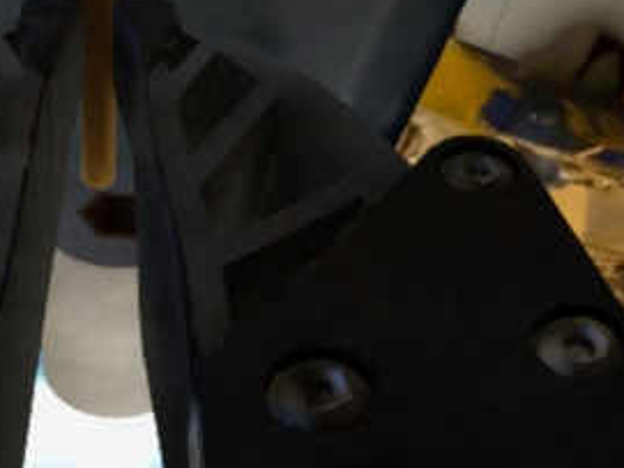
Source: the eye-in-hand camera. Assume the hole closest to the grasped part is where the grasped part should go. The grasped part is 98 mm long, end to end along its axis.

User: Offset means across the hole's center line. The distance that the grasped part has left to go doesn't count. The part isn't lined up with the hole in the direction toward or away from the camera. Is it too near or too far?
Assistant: Too near

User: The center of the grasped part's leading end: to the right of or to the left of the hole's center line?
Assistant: Left

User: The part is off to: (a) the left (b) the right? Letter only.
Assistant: a

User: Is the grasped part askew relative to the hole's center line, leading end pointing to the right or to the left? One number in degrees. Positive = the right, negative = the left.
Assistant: 0

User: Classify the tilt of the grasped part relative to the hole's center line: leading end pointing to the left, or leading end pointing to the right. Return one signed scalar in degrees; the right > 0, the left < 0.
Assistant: 0

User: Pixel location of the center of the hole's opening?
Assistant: (121, 215)

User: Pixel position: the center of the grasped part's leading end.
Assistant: (98, 179)

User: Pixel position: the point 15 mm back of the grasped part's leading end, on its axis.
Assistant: (98, 93)

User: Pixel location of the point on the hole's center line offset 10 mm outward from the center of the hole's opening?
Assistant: (122, 163)

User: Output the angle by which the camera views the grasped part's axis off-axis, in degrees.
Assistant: 54°

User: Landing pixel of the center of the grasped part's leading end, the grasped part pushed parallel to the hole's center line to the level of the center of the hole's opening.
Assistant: (98, 221)

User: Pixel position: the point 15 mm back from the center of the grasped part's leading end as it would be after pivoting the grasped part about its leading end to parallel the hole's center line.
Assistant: (99, 93)

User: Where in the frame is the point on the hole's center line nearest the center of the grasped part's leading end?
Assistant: (122, 173)
